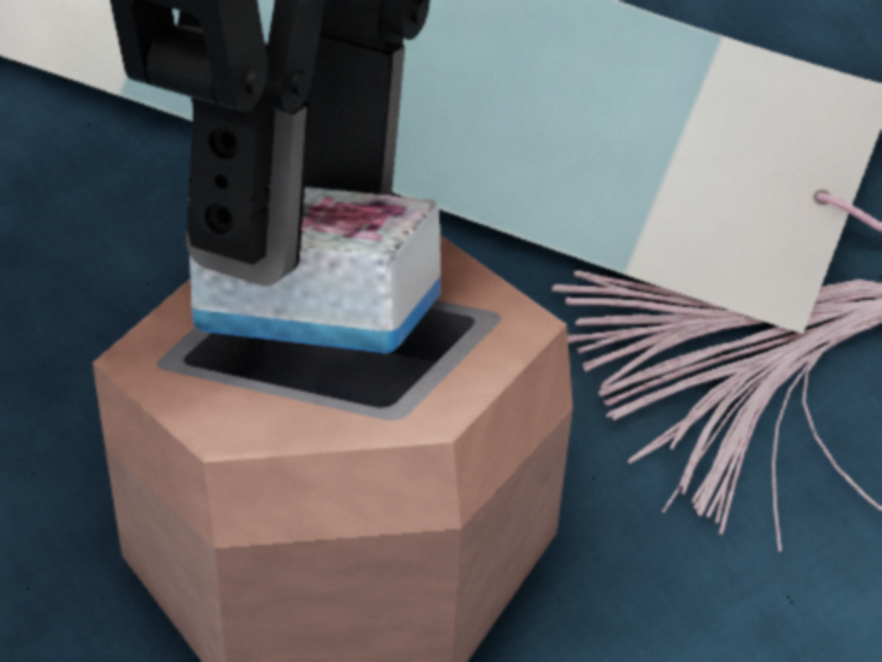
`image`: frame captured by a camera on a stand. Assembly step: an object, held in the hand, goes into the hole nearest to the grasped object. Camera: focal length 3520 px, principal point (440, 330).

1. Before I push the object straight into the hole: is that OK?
Not yet. Tilt the object's rear end 4° to the left and 6° toward the viewer, pivoting on its leading end. Twist it 12° clockwise, as seen from its rear end. Shift the object 4.3 mm toward the viewer. Then guide it straight in.
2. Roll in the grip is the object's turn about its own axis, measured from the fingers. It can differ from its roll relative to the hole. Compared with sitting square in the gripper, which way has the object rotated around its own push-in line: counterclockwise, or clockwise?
It has rotated counterclockwise, by 10 degrees.
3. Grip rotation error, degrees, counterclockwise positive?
+10°
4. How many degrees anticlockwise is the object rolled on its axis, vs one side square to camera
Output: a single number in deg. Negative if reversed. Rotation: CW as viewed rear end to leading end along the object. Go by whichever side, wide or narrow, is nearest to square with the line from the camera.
-20
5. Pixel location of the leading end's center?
(317, 314)
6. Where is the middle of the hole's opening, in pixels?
(329, 341)
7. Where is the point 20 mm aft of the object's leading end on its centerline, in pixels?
(314, 221)
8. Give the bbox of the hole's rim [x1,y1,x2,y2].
[176, 277, 480, 410]
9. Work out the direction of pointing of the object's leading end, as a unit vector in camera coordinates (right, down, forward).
[0.01, 0.92, 0.39]
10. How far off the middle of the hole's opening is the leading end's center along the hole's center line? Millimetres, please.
4.1 mm
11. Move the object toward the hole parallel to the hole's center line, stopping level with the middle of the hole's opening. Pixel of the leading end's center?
(319, 331)
